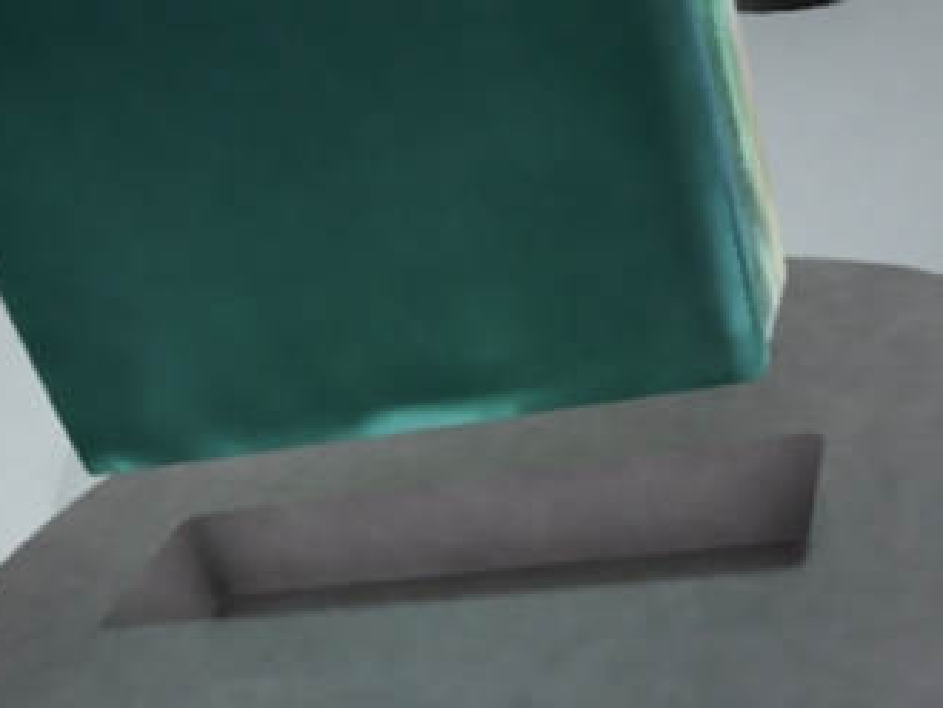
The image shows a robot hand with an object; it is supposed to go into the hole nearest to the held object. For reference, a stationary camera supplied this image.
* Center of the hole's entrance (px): (436, 537)
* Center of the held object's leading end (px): (416, 389)
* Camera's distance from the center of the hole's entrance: 12.4 cm
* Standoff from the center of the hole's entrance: 11 mm
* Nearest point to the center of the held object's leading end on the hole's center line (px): (400, 440)
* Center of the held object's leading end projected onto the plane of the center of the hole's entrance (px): (448, 482)
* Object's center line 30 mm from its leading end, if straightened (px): (303, 70)
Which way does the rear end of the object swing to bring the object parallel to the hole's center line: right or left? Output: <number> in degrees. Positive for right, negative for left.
-1
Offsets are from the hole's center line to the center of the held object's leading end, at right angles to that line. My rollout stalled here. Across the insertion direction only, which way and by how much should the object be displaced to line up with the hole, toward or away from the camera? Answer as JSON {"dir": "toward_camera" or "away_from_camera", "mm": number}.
{"dir": "toward_camera", "mm": 10}
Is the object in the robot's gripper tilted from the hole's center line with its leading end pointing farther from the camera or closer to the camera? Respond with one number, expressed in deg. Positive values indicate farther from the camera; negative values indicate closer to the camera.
0
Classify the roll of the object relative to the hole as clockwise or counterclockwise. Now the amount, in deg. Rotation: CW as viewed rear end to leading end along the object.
0 deg
